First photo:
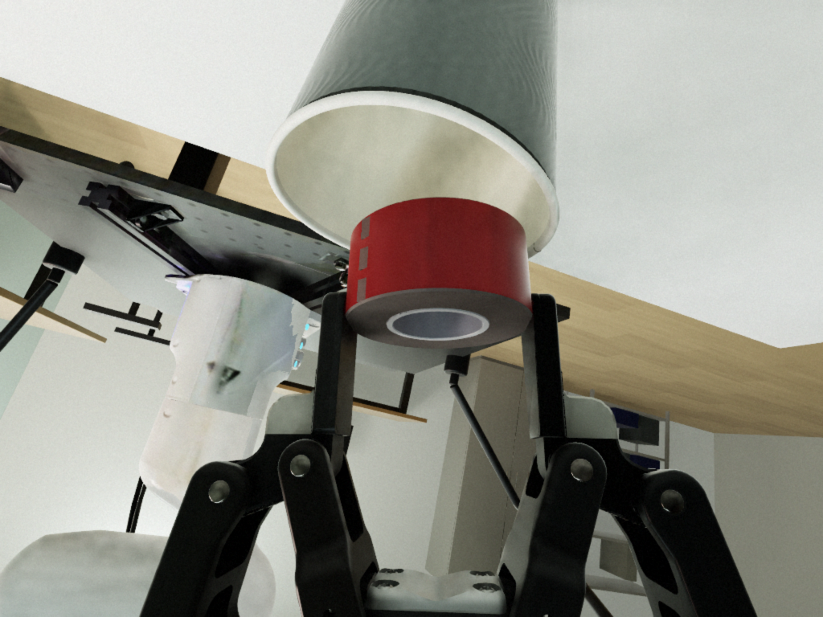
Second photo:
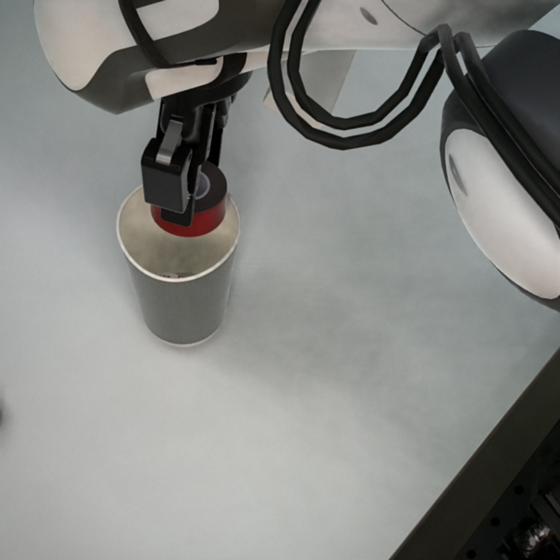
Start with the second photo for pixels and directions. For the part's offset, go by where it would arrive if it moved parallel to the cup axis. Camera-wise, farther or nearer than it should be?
Farther
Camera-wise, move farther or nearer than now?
Nearer
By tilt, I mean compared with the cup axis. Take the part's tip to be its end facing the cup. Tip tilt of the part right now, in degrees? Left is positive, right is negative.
+3°
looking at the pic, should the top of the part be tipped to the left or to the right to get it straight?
left
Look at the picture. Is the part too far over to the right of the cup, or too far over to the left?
right
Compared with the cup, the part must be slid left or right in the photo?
Left
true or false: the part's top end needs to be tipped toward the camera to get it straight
true
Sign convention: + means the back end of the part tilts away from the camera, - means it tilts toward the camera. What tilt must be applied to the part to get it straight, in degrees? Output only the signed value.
-10
